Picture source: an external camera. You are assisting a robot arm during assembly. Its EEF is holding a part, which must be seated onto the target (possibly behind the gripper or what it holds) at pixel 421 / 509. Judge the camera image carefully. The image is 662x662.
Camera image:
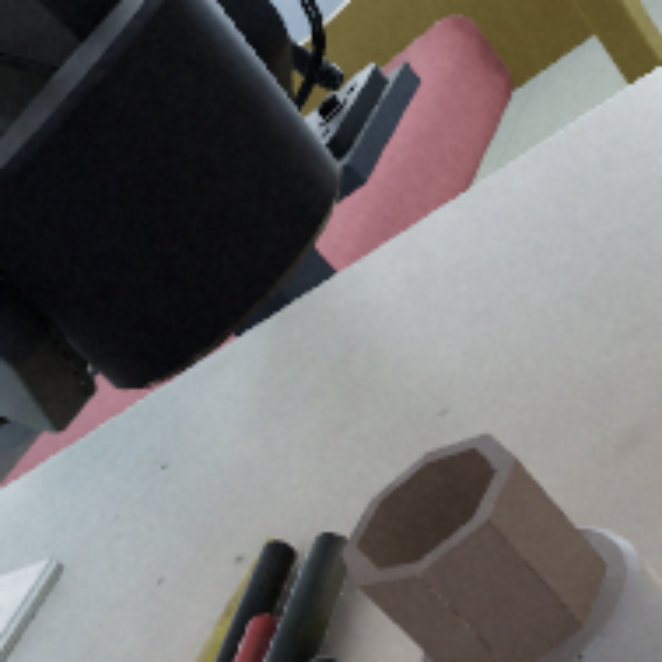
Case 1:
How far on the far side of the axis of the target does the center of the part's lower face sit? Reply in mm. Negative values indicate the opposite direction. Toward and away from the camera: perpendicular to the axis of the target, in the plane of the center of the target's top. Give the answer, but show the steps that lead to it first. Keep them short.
Bottom at [222, 283], target at [421, 509]
Gap along the axis ≈ 23.7 mm
Pushed straight on, it lands at [433, 511]
Its miss has a component of 9.0 px towards the camera
Scale that way ≈ 6.35 px/mm
Offset = 9.0 / 6.35 = 1.4 mm
=> -1.4
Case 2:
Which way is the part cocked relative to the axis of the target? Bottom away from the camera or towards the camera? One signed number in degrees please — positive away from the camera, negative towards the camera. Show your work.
If it were straight, the part would be seen about 78° from end-on
It's seen about 73° from end-on
Its top leans 78 - 73 = 5° towards the camera, so its bottom points away from the camera
=> 5
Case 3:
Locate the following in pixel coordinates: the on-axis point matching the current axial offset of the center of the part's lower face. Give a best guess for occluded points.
[213, 286]
